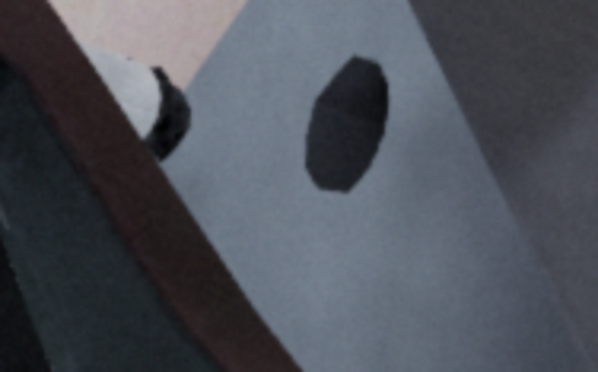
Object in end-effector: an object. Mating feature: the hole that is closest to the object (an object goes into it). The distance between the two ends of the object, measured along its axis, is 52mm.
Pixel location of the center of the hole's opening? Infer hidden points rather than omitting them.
[348, 124]
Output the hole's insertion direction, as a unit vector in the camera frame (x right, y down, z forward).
[0.87, 0.31, 0.37]
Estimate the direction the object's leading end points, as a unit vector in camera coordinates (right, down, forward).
[0.74, 0.28, 0.61]
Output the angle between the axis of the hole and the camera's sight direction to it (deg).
58°
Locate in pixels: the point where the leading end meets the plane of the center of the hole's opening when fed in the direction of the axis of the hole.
[352, 183]
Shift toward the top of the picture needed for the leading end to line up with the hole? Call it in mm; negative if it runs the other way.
4.3
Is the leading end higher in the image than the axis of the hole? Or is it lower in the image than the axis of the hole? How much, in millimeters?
Lower, 4.3 mm
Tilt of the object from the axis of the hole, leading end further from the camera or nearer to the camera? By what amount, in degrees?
Further, 16°
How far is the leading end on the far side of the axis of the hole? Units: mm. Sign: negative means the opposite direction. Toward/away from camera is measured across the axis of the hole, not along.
-3.2
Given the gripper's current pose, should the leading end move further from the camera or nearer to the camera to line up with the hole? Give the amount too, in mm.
Further, 3.2 mm
